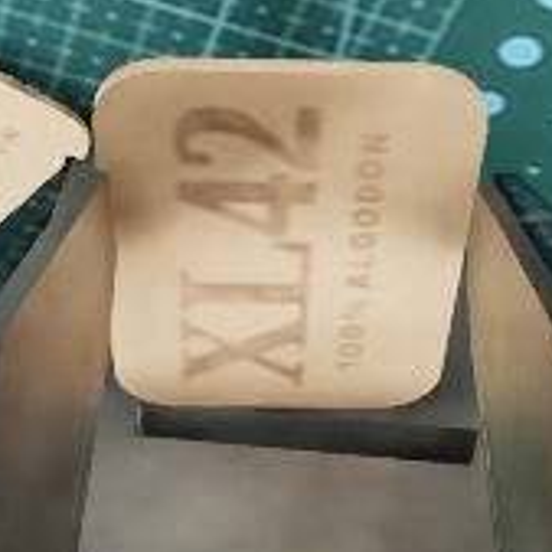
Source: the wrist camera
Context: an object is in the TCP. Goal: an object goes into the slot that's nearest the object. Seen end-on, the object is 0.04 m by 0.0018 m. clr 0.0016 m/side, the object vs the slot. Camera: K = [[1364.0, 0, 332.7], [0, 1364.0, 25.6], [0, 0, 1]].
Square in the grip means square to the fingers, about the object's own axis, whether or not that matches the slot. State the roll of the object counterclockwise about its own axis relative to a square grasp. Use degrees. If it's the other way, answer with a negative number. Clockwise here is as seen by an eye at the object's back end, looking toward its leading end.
1

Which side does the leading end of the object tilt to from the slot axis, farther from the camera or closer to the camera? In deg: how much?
closer, 2 degrees

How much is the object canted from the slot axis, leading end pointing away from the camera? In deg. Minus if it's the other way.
-2

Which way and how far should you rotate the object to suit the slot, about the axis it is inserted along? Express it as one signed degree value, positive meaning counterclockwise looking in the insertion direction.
-5°

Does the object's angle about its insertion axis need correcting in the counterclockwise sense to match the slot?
No.

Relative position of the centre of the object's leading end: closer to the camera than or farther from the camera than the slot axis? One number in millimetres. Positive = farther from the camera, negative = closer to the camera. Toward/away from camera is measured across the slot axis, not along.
3.5

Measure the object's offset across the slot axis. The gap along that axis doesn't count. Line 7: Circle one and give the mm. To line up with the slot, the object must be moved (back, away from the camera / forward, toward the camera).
Forward, toward the camera, 3.5 mm

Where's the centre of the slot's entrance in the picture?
(307, 432)

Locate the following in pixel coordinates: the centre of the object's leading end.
(277, 400)

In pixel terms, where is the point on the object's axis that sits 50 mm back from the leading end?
(291, 129)

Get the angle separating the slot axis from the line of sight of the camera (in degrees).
29 degrees

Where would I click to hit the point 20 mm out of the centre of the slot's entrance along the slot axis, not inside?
(314, 344)

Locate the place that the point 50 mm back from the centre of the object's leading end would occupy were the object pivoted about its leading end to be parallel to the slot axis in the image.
(287, 140)

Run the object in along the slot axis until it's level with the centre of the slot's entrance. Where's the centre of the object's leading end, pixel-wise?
(276, 406)
